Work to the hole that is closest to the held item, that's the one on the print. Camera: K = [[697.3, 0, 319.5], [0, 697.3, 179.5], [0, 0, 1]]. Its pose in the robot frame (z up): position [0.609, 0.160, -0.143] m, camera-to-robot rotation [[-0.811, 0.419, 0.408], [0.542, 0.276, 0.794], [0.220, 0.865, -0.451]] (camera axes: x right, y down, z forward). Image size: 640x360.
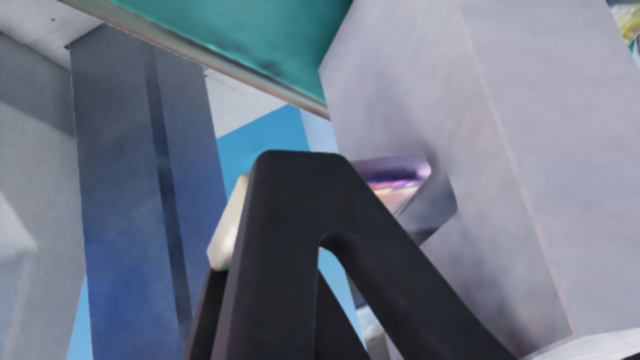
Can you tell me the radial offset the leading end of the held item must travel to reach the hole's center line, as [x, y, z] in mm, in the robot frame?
[1.7, 1.4, 4.0]
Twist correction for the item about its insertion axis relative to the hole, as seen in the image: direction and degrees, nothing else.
clockwise 6°
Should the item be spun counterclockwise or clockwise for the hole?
Clockwise
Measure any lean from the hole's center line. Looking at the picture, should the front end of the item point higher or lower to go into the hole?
lower
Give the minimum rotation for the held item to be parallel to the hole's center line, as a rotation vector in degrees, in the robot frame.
[6, 4, 3]
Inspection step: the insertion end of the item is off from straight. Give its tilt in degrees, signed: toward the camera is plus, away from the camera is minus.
-6°
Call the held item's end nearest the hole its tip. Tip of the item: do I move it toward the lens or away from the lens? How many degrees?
Toward the lens, 6°
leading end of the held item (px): [399, 198]
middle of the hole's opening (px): [417, 222]
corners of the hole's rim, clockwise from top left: [446, 167], [459, 210], [393, 269], [383, 233]
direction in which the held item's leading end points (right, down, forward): [0.87, -0.12, 0.47]
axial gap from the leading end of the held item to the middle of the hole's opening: 3.5 mm
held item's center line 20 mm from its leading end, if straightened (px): [293, 204]
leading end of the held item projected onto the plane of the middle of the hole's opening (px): [416, 197]
